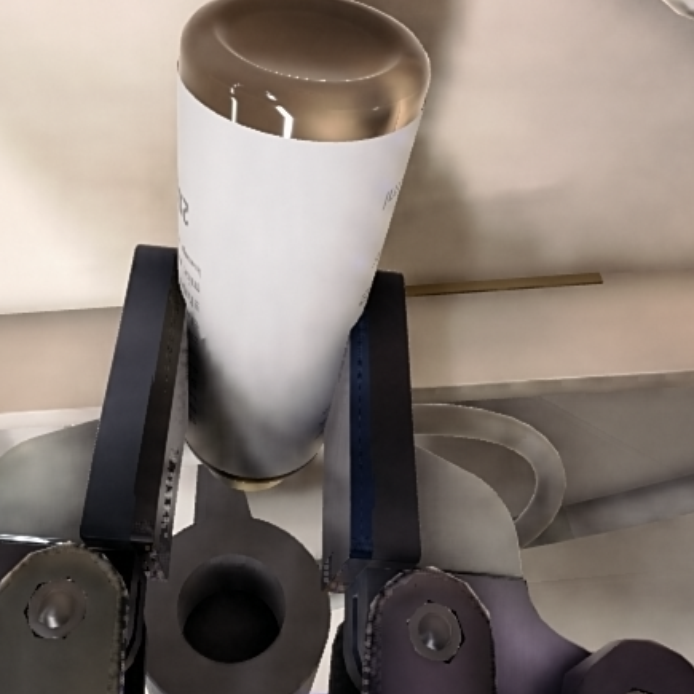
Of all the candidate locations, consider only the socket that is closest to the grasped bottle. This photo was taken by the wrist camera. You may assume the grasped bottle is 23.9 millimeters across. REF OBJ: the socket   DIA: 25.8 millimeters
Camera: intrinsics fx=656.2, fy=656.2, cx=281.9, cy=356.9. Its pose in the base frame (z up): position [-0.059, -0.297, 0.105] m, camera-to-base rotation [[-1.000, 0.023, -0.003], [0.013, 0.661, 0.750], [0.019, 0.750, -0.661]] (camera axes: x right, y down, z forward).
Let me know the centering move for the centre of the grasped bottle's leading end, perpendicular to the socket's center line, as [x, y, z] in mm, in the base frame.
[2.7, -0.2, 3.5]
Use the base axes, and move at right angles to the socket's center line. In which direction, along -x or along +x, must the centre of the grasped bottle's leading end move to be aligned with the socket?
+x
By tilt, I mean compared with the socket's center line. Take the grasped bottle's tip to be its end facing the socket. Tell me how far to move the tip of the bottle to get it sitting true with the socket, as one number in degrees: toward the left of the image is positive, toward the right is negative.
-3.0°
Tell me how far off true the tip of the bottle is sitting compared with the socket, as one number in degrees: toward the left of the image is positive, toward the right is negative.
3.0°
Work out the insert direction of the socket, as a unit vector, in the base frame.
[0.08, 1.00, 0.00]
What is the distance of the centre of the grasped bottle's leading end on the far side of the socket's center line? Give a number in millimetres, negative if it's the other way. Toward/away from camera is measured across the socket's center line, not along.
3.5
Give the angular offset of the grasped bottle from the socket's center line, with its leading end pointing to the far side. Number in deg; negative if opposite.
0.7
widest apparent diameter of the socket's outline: 111 px
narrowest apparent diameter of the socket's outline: 107 px
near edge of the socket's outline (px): [229, 663]
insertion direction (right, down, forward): [-0.06, 0.66, 0.75]
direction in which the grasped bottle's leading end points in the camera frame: [-0.11, 0.65, 0.75]
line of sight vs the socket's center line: 20.7°
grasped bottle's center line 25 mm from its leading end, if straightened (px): [254, 352]
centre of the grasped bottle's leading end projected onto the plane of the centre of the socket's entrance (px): [243, 591]
